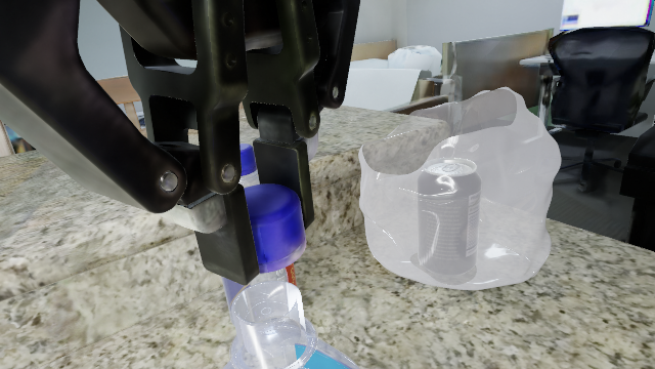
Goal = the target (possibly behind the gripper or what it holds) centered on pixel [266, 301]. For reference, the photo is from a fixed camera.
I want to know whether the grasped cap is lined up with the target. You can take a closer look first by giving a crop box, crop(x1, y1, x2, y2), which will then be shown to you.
crop(140, 110, 370, 340)
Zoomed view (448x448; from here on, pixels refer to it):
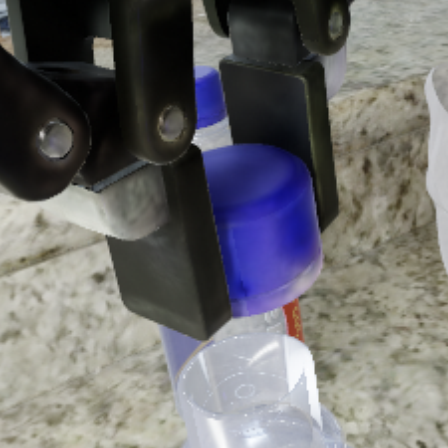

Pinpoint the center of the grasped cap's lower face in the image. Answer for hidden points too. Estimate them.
[247, 267]

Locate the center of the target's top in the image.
[245, 371]

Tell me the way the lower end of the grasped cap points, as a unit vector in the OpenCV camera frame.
[0.08, 0.88, 0.47]

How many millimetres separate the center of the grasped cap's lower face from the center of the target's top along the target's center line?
12 mm

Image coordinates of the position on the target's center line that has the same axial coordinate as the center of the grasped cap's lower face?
[235, 316]

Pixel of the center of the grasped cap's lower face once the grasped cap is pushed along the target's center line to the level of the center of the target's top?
[256, 318]

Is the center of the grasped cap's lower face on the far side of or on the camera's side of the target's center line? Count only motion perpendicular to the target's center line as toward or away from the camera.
Far side

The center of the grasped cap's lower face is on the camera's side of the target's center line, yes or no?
No

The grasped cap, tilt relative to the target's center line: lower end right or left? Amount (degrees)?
1 deg right

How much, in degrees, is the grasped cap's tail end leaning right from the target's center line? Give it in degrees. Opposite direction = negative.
-1

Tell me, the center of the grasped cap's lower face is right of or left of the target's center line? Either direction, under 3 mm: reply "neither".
Right

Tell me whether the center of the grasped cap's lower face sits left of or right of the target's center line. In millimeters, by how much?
4 mm right

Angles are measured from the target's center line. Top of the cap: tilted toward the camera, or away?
Toward

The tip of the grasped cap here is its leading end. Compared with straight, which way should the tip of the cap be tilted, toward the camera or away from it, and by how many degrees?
Toward the camera, 6°
